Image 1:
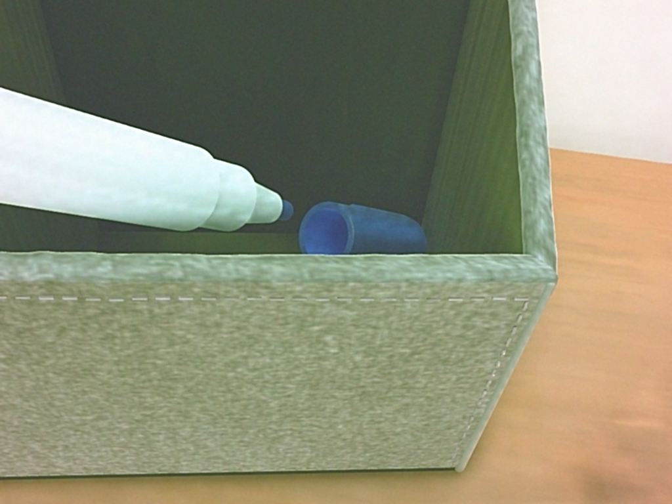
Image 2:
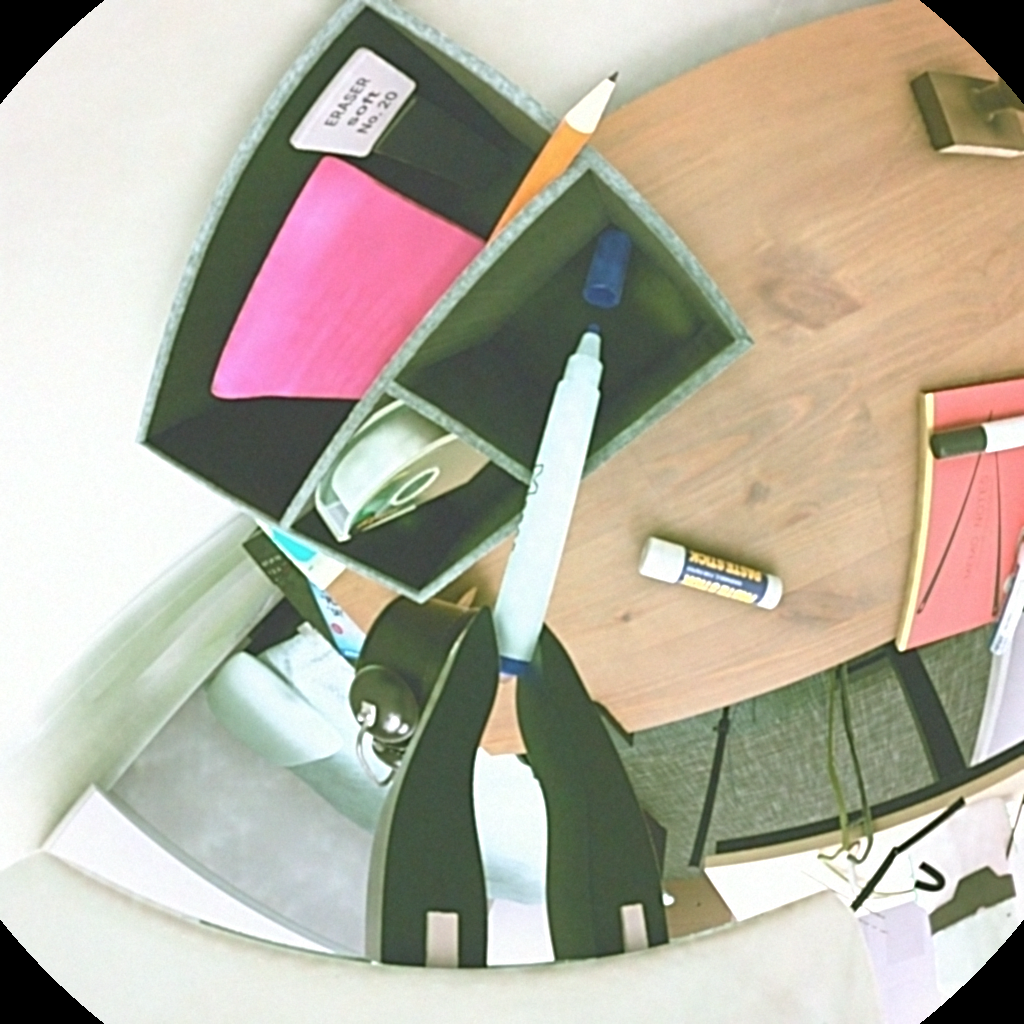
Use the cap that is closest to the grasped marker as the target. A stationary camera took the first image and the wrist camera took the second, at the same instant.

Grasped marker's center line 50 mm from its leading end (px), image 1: (90, 166)

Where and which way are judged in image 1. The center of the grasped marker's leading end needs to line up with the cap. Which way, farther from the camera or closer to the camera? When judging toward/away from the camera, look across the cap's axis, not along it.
Farther

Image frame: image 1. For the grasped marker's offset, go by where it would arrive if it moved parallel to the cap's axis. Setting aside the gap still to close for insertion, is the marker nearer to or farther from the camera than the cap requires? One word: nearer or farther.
nearer
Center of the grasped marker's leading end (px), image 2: (594, 326)

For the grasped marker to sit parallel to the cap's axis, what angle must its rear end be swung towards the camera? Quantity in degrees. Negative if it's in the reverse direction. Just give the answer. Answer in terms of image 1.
-2

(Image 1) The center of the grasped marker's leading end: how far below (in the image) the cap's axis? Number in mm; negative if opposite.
-4.0
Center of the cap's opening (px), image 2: (601, 296)
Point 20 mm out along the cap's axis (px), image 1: (267, 228)
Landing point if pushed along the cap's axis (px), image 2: (604, 289)
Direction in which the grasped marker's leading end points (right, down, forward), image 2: [0.27, -0.94, 0.20]
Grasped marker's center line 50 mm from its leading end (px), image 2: (564, 444)
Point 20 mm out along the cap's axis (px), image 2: (591, 335)
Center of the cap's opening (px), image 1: (325, 235)
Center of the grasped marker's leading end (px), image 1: (287, 211)
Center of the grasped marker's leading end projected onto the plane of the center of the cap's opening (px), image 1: (340, 219)

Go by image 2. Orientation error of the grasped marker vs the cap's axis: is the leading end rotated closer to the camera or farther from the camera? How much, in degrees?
Farther, 3°

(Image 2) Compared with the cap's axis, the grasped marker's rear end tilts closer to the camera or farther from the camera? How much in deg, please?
Closer, 3°

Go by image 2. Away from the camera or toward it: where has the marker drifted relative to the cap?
Toward it
